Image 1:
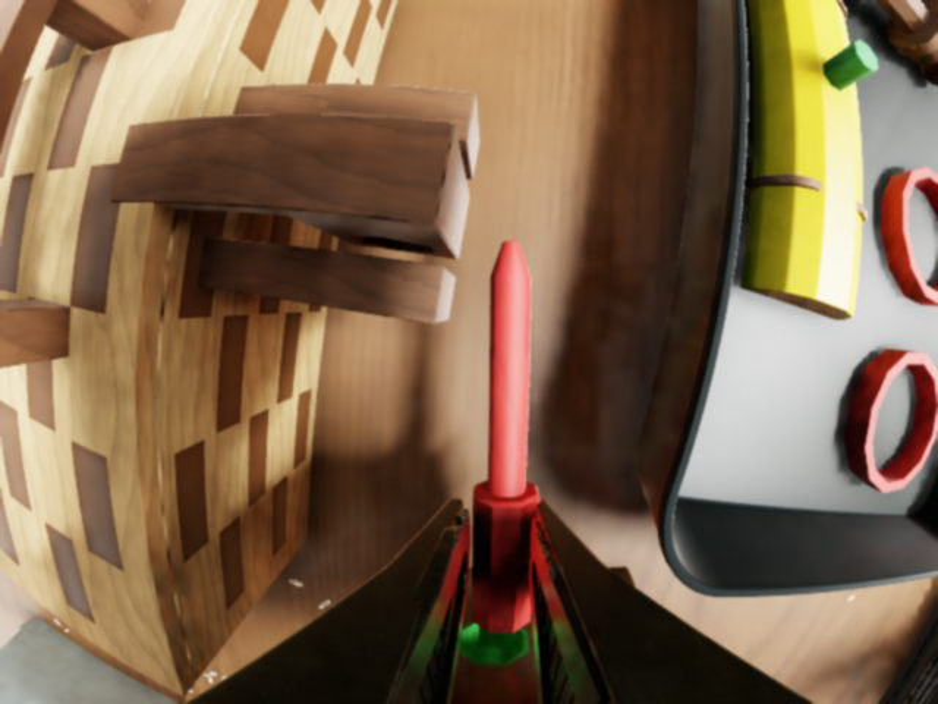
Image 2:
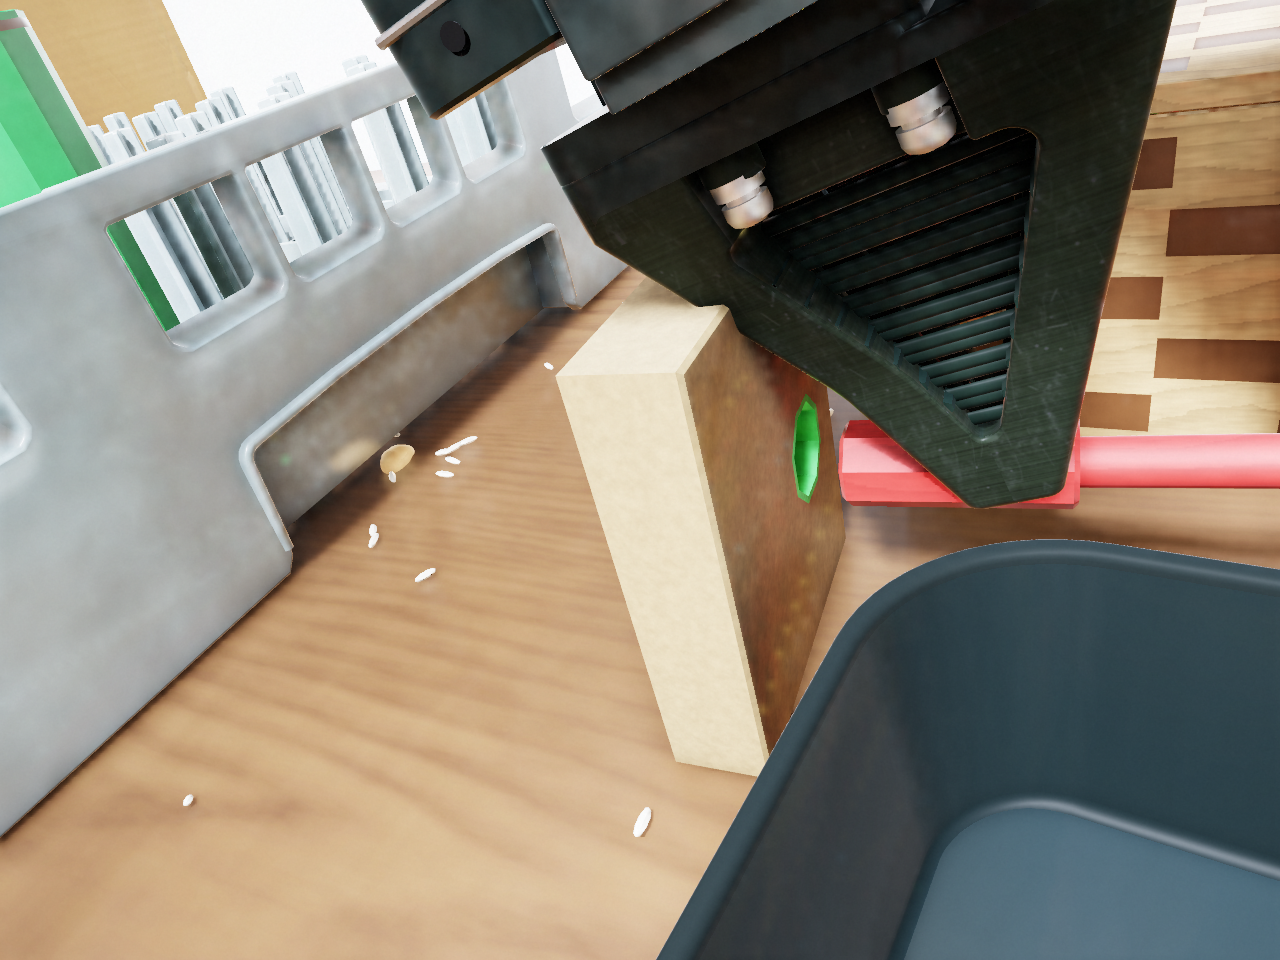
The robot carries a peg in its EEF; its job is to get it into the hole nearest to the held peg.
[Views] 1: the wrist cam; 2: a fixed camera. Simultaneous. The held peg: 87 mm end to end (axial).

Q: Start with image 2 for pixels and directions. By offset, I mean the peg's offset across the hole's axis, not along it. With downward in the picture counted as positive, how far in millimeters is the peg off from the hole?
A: +2.4 mm
